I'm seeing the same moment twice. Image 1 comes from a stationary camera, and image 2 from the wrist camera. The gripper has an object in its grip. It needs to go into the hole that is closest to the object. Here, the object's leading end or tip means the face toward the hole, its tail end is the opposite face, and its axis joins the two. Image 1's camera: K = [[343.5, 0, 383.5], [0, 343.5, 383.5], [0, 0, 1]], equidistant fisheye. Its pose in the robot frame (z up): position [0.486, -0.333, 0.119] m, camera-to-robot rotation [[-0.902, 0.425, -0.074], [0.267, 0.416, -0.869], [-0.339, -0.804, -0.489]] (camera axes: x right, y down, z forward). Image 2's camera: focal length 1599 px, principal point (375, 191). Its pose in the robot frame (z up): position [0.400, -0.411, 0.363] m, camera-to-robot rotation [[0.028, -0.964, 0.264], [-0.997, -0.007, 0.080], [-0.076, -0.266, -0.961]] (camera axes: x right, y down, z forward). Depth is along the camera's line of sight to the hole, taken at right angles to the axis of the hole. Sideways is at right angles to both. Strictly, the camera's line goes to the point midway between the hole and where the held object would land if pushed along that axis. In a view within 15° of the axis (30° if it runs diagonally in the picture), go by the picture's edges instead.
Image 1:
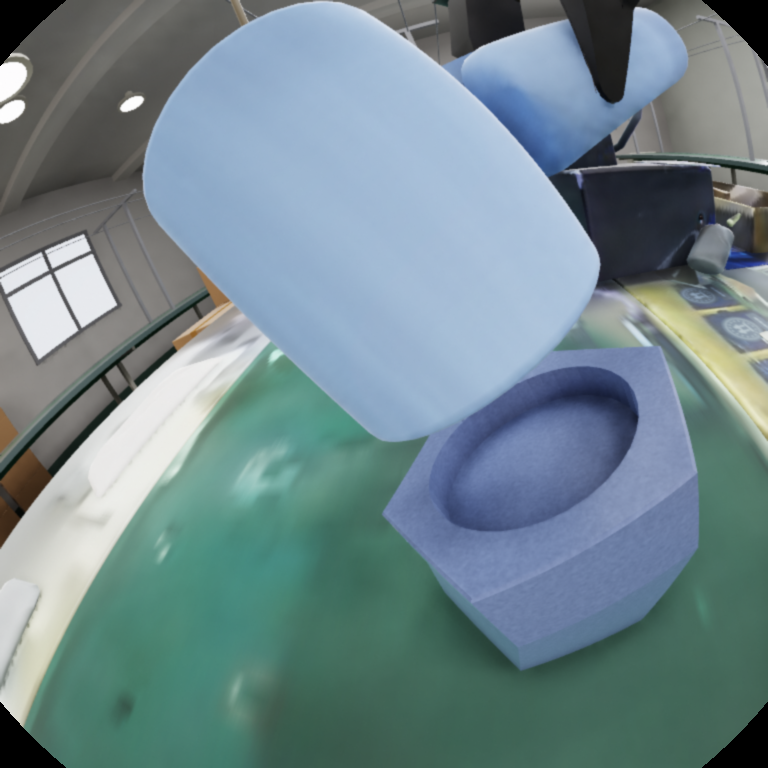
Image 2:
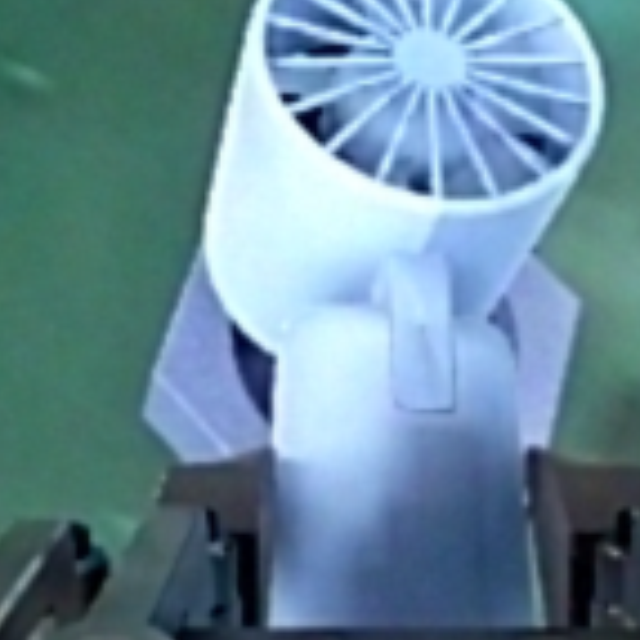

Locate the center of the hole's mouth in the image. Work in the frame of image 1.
(526, 435)

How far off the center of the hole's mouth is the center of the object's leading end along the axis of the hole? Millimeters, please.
31.6 mm

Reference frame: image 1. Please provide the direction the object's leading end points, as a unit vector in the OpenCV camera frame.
[0.68, 0.70, 0.21]

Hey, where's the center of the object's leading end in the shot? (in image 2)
(351, 254)

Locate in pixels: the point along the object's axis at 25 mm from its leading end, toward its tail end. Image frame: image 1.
(383, 228)

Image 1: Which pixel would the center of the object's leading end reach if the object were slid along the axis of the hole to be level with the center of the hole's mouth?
(545, 457)

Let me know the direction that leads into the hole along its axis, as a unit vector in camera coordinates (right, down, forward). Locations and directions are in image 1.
[0.57, 0.79, 0.24]

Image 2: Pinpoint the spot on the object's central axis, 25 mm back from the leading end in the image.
(384, 174)

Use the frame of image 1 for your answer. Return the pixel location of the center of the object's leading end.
(477, 333)

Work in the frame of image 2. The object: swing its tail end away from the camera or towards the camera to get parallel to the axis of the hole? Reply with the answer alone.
Towards

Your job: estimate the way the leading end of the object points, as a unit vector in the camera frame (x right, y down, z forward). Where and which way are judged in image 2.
[-0.23, 0.56, 0.80]

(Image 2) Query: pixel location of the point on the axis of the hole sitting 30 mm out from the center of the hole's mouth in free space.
(412, 274)

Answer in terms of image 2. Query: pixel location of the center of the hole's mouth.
(377, 335)

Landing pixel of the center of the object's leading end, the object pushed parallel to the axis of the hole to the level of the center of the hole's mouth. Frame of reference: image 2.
(319, 320)
